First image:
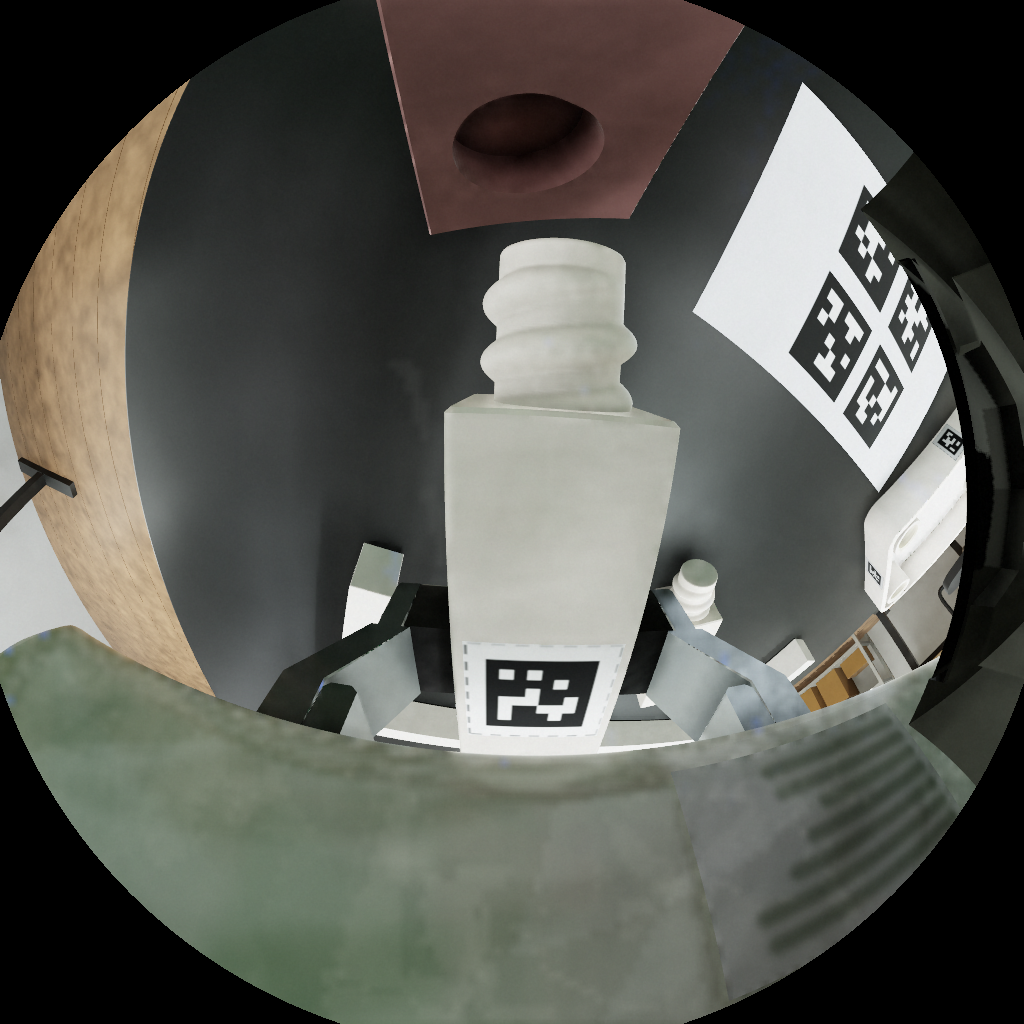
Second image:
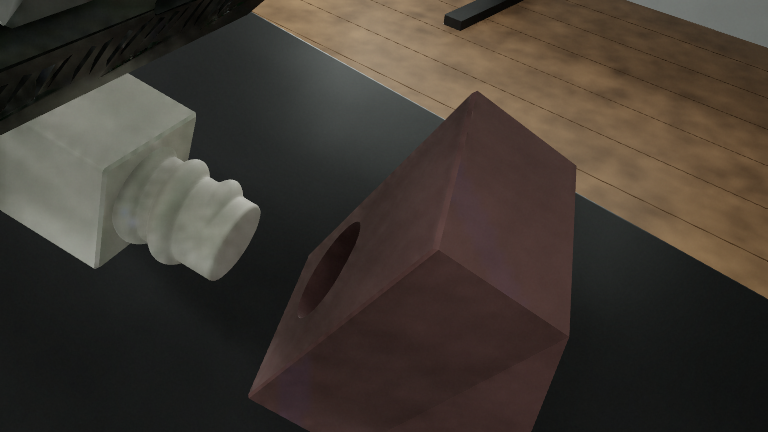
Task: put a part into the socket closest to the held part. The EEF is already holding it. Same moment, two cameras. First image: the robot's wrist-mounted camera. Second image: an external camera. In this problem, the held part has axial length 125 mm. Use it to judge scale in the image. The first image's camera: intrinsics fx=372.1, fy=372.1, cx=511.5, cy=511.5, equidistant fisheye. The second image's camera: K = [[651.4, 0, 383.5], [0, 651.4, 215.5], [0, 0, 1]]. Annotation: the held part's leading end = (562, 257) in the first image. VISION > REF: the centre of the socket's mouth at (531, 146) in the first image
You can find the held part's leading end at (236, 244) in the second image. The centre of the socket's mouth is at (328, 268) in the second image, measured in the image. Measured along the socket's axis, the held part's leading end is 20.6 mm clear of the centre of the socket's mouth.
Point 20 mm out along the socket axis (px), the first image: (561, 226)
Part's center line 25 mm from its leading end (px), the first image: (555, 402)
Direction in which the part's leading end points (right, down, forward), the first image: [0.04, -0.93, -0.36]
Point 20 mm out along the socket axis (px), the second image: (255, 223)
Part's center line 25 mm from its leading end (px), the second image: (148, 191)
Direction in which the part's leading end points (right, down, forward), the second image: [0.86, 0.50, -0.10]
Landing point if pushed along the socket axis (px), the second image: (310, 289)
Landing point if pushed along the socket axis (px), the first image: (535, 176)
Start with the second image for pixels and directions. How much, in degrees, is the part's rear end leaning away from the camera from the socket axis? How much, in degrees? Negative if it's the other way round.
21
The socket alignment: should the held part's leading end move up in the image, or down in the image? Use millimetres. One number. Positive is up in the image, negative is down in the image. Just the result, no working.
6.3
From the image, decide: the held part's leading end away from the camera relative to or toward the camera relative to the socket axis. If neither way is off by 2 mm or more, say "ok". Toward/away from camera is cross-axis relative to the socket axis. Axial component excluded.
Away
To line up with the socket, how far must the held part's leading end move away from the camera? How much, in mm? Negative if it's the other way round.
-5.4
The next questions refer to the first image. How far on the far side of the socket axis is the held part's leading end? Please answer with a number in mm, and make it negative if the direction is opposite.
8.2
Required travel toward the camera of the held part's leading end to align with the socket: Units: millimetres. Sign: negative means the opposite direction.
8.2
